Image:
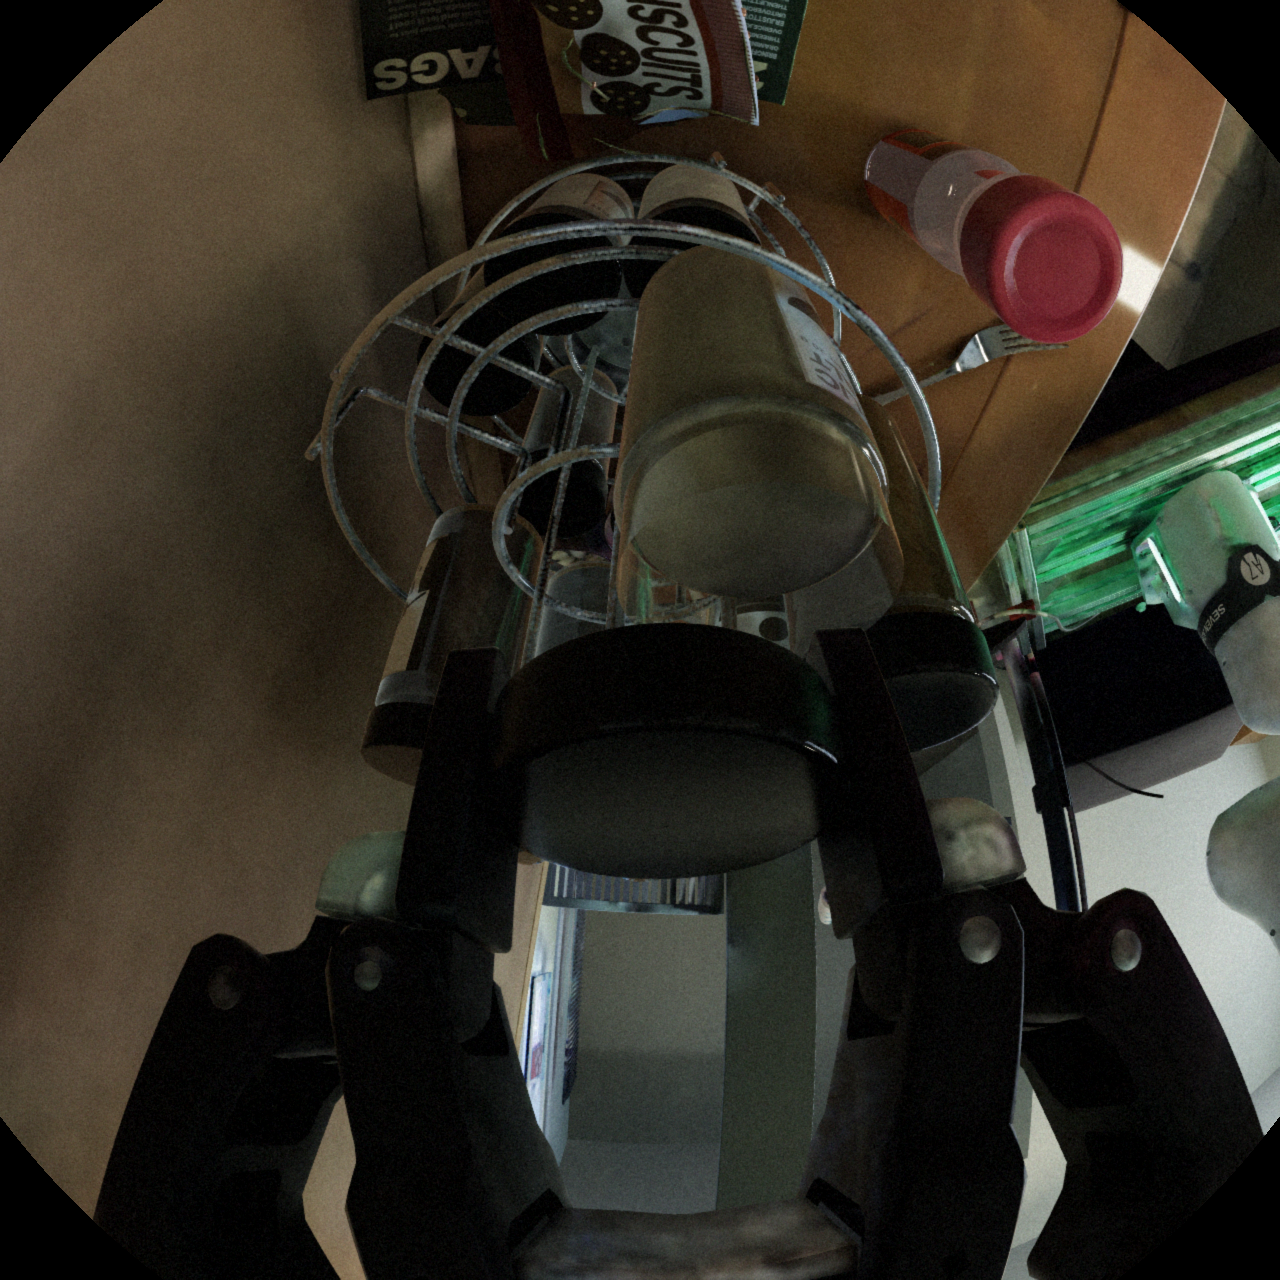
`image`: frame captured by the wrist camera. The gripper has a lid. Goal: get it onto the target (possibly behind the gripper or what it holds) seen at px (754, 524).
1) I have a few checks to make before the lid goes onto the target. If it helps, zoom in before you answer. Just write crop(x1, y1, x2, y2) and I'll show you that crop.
crop(360, 330, 1000, 970)
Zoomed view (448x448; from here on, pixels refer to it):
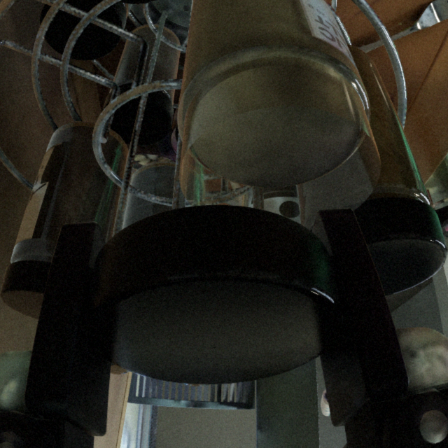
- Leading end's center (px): (212, 286)
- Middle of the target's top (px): (276, 136)
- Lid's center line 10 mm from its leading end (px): (214, 334)
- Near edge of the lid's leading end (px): (197, 204)
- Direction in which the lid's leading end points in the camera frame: [0.00, -0.74, 0.67]
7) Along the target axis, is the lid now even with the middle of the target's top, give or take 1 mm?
No
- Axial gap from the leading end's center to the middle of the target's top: 0.0313 m
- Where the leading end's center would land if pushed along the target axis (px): (216, 160)
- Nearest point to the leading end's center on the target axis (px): (288, 269)
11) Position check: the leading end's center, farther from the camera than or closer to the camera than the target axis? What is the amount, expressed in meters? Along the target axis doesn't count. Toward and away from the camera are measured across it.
0.0073 m farther
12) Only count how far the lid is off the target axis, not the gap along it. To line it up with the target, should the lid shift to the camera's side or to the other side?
the camera's side
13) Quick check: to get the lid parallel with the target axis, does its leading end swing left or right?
Right
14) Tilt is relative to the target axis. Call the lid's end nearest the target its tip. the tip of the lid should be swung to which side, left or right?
right
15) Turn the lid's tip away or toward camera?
toward
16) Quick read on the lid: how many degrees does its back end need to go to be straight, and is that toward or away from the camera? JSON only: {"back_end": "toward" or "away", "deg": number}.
{"back_end": "away", "deg": 10}
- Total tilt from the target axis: 10°
